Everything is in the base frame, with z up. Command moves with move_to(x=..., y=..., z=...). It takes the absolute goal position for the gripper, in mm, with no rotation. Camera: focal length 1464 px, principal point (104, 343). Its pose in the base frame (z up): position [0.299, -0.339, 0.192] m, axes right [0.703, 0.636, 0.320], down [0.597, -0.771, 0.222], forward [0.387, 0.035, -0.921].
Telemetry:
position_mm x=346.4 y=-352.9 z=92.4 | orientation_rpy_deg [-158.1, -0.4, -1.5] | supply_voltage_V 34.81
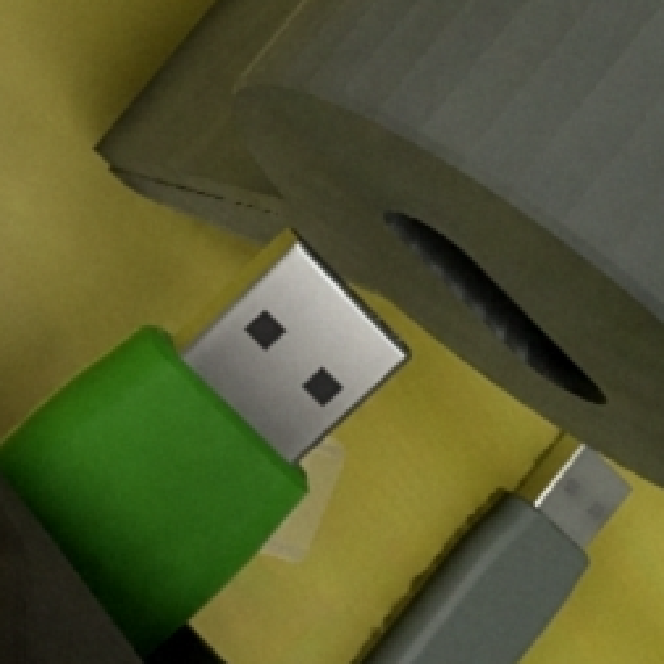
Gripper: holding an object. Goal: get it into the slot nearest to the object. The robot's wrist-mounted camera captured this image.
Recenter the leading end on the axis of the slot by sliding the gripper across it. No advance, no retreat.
move_to(x=353.9, y=-352.9, z=96.3)
